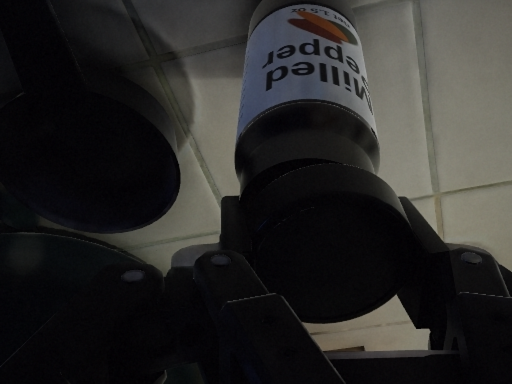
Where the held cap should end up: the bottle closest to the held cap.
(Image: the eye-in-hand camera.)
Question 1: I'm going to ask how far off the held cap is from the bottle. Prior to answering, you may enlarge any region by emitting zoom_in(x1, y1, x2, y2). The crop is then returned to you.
zoom_in(200, 50, 480, 330)
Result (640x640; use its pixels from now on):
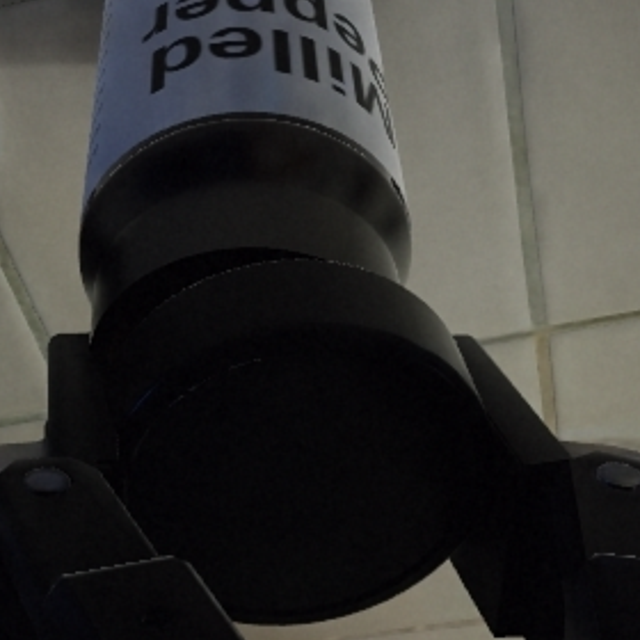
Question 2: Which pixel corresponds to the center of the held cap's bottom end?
[280, 415]
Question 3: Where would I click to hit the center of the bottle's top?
[247, 370]
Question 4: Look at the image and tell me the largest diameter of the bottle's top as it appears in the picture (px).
323
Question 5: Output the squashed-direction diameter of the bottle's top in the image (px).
227
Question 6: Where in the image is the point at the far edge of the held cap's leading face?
[287, 548]
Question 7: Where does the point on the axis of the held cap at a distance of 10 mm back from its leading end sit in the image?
[293, 470]
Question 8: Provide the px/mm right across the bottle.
8.2
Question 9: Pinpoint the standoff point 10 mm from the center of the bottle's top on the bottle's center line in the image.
[249, 430]
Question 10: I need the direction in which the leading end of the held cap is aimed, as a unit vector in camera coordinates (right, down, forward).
[-0.05, -0.57, 0.82]
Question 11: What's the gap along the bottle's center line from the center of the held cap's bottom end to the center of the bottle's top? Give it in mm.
6.5 mm
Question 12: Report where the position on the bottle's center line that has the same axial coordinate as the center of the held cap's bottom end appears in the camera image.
[248, 409]
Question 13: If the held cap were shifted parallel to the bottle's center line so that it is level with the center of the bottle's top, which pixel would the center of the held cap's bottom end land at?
[278, 376]
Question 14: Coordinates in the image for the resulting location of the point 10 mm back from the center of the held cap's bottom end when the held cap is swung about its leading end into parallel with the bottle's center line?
[284, 479]
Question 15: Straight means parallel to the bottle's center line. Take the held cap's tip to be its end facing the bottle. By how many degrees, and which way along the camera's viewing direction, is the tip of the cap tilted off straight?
8° away from the camera
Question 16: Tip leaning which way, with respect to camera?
Away from the camera.
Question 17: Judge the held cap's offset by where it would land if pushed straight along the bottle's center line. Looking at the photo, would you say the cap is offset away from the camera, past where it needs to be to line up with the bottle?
Yes
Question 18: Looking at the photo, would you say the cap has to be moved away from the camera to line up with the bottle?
No
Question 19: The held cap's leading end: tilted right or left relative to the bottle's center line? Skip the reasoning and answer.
Left
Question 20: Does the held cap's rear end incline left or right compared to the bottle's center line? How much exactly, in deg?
6° right
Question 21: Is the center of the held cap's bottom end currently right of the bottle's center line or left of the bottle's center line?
Right
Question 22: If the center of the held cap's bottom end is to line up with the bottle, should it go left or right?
Left
